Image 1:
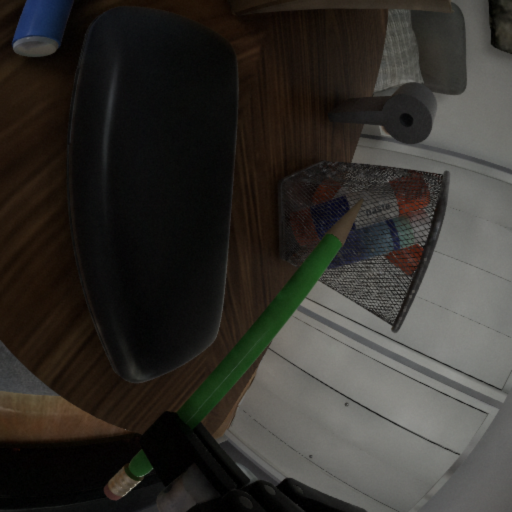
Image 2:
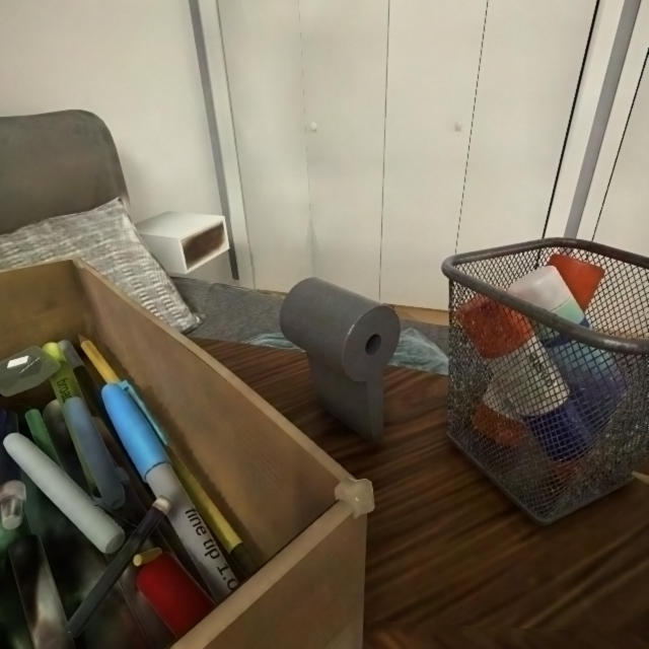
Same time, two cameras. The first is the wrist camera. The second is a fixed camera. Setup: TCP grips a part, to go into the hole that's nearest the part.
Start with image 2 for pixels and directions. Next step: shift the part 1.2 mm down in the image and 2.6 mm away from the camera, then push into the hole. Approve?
No. Tilt the part's back end 13° toward the camera, pivoting on its leading end. Then make that move, and guide it straight in.
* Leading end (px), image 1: [362, 199]
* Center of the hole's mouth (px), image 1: [406, 120]
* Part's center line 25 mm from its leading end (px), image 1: [333, 240]
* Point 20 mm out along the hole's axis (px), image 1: [401, 128]
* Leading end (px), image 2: [631, 472]
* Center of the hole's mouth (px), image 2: [373, 344]
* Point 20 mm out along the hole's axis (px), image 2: [403, 360]
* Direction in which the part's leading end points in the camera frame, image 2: [-0.77, -0.38, 0.51]
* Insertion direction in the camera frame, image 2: [-0.64, -0.34, 0.69]
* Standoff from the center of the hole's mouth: 114.4 mm
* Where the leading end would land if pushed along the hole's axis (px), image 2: [371, 341]
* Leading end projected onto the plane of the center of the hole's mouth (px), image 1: [409, 119]
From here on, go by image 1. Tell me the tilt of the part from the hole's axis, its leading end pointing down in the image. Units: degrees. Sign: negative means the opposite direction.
-12
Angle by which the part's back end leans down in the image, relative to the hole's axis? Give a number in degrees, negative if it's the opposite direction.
12
